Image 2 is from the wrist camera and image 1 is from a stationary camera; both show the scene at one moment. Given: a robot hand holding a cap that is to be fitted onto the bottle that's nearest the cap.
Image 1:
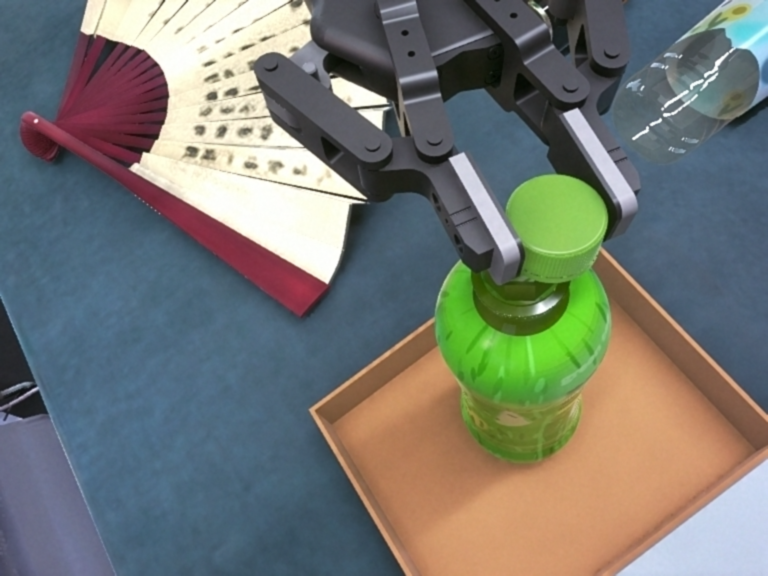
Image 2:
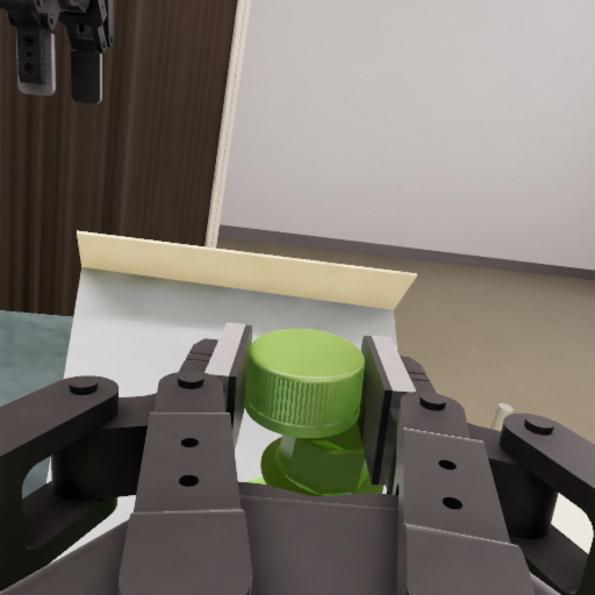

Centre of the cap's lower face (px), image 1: (549, 241)
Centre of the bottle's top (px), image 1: (520, 252)
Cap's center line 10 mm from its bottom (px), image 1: (553, 223)
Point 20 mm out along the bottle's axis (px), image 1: (520, 220)
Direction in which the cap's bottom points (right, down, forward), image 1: [0.10, 0.46, 0.88]
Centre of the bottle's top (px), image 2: (333, 426)
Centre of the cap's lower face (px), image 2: (301, 405)
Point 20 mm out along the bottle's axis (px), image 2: (349, 358)
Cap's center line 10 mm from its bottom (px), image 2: (305, 371)
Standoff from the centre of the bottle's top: 3.4 mm
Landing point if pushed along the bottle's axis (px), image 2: (299, 415)
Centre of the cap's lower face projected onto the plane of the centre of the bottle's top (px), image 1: (549, 246)
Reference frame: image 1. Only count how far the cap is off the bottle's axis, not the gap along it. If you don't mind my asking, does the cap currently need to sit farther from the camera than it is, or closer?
closer
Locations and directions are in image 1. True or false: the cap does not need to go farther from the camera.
True
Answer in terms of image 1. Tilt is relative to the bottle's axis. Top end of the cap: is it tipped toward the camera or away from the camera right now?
away
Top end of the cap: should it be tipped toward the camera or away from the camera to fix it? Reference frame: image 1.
toward
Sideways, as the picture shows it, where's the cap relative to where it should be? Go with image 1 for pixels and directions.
Too far right
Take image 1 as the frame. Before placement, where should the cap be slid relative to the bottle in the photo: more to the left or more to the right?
It should be slid more to the left.
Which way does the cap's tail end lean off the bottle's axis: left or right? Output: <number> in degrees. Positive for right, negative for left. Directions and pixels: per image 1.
5
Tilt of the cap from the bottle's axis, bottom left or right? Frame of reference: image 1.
Left
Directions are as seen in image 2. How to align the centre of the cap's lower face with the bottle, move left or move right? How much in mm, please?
Right, 9.2 mm
